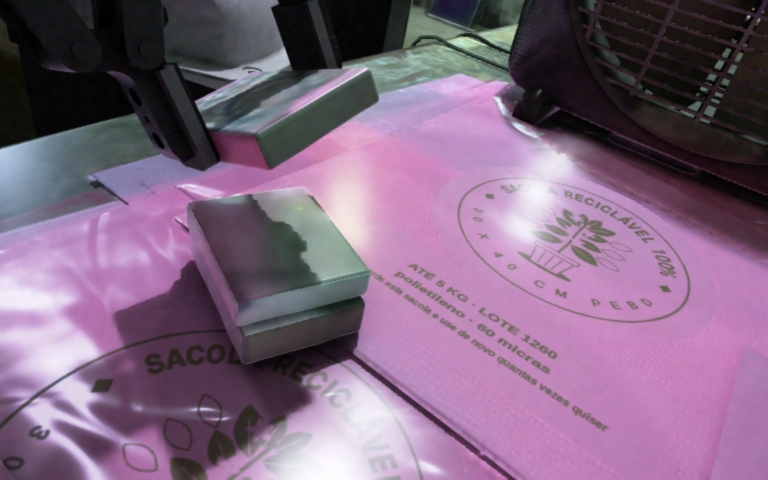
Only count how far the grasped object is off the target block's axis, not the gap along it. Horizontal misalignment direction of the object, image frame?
left
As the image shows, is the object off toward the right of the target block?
No
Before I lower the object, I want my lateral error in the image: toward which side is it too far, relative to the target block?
The left.
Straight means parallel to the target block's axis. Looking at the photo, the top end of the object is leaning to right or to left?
left
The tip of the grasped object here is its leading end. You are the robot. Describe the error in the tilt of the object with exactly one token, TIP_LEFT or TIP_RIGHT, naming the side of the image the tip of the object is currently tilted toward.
TIP_RIGHT
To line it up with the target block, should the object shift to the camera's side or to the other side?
the camera's side
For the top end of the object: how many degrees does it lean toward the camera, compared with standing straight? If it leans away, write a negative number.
-8°
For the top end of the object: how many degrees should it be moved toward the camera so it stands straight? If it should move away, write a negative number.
+8°
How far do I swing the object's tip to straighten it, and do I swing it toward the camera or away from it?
8°, away from the camera
